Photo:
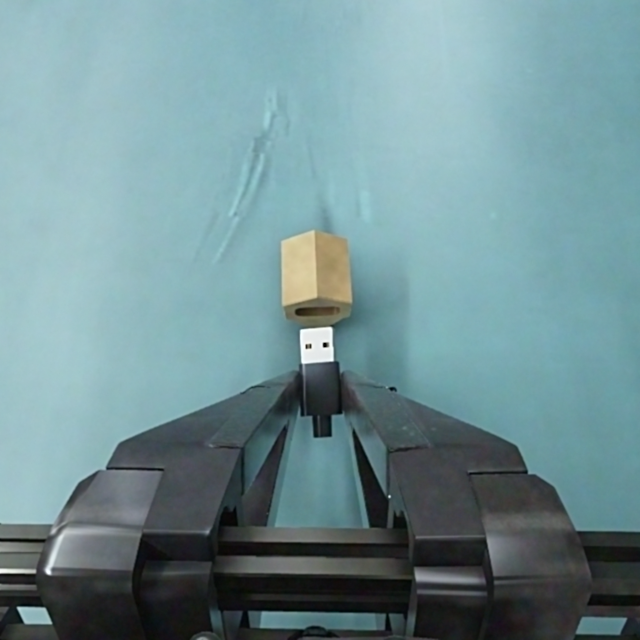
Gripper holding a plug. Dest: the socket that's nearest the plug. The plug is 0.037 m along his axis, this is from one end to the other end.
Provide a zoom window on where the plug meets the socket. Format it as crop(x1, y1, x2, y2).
crop(180, 240, 440, 500)
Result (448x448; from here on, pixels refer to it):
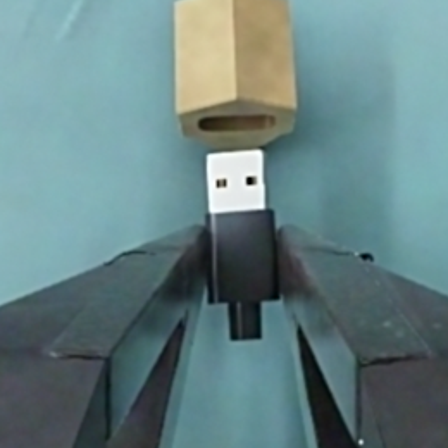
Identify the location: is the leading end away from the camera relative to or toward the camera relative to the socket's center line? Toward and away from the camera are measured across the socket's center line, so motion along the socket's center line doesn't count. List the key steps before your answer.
Leading end at [236, 155], socket at [236, 123]
Gap along the axis ≈ 9.9 mm
Pushed straight in, it lands at [235, 110]
Its miss has a component of 13.3 px toward the camera
Scale that way ≈ 1.65 px/mm
Offset = 13.3 / 1.65 = 8.1 mm
Answer: toward
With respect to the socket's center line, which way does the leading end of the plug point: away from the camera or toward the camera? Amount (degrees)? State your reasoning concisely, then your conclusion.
If it were straight, the plug would be seen about 72° from end-on
It's seen about 77° from end-on
Its tail end leans 77 - 72 = 5° away from the camera, so its leading end points toward the camera
Answer: toward, 5 deg
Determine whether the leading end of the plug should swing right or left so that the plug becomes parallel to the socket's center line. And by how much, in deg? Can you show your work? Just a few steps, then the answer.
Leading end at [236, 155]
30 mm back along its center line: [244, 303]
If it were straight, that would be at [242, 302]
The difference has a component of 1.5 px right
At about 5.13 px/mm, that's 1.5 / 5.13 = 0.3 mm
Its tail end leans asin(0.3 / 30) = 1° that way, so its leading end points left
Answer: right, 1 deg
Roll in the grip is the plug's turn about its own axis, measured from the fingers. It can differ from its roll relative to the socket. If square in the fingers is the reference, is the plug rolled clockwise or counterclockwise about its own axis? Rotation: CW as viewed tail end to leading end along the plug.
counterclockwise
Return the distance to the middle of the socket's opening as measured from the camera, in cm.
17.8 cm
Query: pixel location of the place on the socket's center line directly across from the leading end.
[238, 166]
